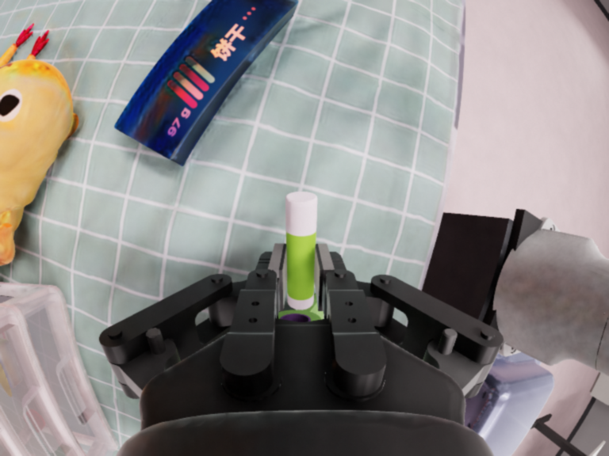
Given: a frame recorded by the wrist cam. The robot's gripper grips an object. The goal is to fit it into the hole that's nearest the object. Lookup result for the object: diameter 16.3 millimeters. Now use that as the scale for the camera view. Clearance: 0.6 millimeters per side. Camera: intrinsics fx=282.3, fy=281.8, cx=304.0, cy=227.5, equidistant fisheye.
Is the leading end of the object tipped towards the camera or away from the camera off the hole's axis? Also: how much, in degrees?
away, 20 degrees

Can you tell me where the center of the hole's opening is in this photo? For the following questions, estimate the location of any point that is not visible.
[295, 319]

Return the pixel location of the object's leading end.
[300, 301]

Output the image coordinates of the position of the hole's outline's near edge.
[295, 325]

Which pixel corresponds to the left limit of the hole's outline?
[281, 319]

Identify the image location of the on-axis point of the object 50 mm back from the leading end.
[301, 230]

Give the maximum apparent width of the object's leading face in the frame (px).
26 px

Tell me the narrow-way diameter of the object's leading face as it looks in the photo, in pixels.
17 px

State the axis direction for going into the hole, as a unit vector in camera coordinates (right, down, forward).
[-0.01, 1.00, 0.10]

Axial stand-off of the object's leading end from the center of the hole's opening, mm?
13.1 mm

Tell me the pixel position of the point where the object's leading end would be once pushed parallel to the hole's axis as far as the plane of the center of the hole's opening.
[300, 320]

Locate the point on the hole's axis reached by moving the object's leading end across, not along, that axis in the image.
[295, 300]
